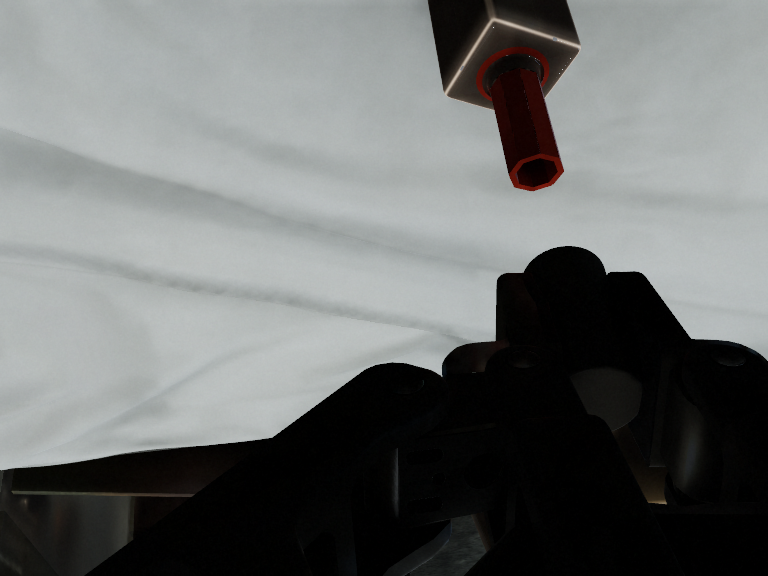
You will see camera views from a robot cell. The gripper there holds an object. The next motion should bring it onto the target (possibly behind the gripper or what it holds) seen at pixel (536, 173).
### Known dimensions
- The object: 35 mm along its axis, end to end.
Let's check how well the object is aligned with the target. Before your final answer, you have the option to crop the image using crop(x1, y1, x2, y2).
crop(308, 40, 768, 500)
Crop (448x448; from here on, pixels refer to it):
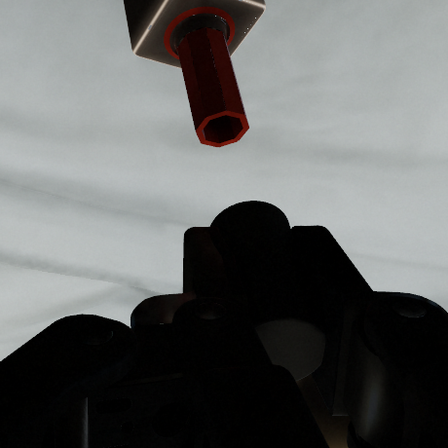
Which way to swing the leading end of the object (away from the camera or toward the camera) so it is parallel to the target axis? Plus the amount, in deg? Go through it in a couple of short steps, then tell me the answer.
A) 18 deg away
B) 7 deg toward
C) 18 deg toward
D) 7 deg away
If it were straight, the object would be seen about 57° from end-on
It's seen about 39° from end-on
Its rear end leans 57 - 39 = 18° toward the camera, so its leading end points away from the camera
Answer: C
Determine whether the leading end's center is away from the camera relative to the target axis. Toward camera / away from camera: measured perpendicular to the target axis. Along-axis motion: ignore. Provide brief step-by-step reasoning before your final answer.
Leading end at [248, 232], target at [222, 129]
Gap along the axis ≈ 32.5 mm
Pushed straight on, it lands at [220, 117]
Its miss has a component of 11.9 px toward the camera
Scale that way ≈ 2.81 px/mm
Offset = 11.9 / 2.81 = 4.2 mm
Answer: No
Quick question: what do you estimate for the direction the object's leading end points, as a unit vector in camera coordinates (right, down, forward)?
[0.01, -0.62, 0.79]
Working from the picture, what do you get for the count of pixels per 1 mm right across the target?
4.4
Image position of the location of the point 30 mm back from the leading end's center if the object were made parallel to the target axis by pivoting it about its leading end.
[280, 363]
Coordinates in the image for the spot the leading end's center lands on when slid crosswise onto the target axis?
[250, 243]
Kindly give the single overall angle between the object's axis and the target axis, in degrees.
18 deg
